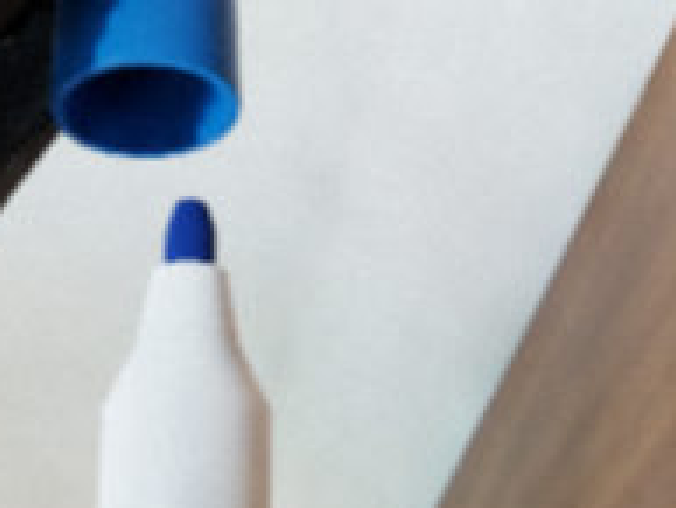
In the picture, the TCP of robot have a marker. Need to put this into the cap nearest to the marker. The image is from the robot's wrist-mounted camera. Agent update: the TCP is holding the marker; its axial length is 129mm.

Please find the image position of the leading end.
(191, 197)
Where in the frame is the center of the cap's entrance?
(145, 111)
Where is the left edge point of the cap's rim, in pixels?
(61, 113)
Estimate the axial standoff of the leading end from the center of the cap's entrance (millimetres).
8 mm
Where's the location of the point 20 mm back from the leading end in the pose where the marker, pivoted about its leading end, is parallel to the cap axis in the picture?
(192, 435)
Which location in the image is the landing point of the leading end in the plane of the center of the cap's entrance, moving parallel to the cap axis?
(190, 112)
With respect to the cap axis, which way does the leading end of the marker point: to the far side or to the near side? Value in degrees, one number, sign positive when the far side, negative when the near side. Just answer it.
-7
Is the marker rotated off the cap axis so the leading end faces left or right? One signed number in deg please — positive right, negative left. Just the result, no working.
1
